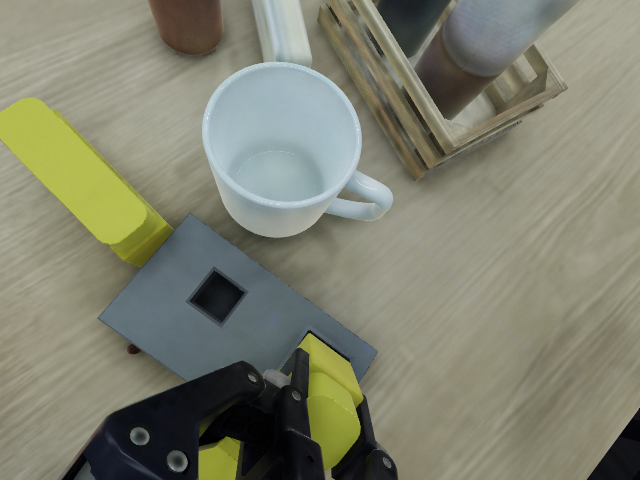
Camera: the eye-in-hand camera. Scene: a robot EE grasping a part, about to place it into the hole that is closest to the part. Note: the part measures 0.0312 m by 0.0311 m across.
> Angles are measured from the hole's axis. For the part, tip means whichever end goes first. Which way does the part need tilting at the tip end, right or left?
Left

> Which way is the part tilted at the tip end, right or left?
Right

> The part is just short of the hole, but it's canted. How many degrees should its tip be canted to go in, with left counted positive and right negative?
+6°

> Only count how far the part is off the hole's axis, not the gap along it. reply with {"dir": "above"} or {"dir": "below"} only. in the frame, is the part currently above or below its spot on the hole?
{"dir": "above"}

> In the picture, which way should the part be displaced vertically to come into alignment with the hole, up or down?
Down

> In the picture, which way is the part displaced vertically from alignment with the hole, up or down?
Up

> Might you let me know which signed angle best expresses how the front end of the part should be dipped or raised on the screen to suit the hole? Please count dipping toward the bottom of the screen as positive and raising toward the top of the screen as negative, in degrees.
+15°

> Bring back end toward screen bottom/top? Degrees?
Toward screen top, 15°

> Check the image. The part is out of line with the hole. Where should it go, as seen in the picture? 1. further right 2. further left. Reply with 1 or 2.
1
